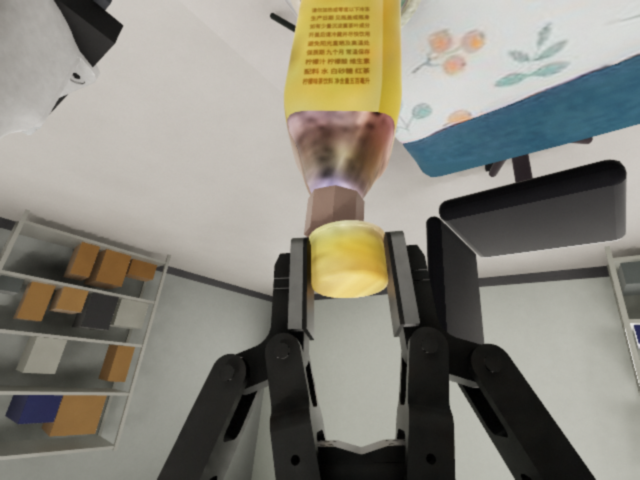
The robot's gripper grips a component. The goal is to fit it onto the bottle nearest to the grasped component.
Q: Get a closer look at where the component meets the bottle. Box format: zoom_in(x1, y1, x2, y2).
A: zoom_in(260, 190, 440, 370)
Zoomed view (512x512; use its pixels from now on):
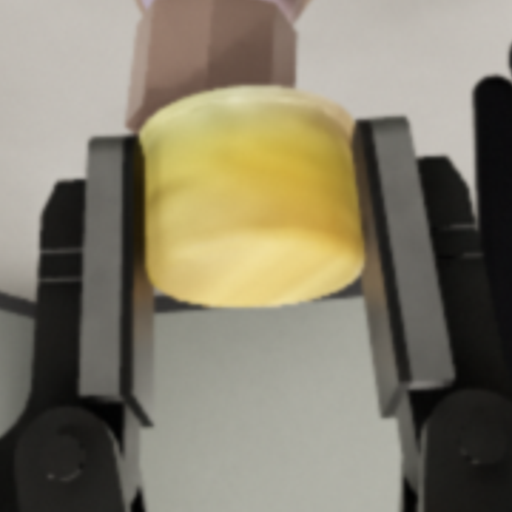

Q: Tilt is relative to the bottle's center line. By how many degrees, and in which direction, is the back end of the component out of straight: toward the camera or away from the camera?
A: 4.5°, toward the camera

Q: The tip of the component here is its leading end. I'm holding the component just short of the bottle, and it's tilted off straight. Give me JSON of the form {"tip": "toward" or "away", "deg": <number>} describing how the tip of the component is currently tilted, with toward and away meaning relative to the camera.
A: {"tip": "away", "deg": 4.5}

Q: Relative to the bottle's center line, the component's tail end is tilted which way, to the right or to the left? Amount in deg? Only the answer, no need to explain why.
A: 6.8 degrees right

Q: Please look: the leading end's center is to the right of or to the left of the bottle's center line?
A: Right

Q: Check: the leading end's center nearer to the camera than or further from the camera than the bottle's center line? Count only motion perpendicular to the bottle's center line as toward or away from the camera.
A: Nearer

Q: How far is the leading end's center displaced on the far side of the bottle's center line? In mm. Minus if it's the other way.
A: -6.6
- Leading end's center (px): (246, 138)
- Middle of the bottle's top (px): (207, 131)
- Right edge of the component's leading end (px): (354, 134)
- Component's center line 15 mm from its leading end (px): (252, 231)
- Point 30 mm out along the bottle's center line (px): (192, 318)
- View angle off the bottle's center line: 67.4 degrees
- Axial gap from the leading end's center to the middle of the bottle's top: 3.5 mm
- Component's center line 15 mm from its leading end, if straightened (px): (240, 233)
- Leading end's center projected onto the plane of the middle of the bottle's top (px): (247, 117)
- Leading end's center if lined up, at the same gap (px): (206, 151)
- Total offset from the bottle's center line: 8.9 mm
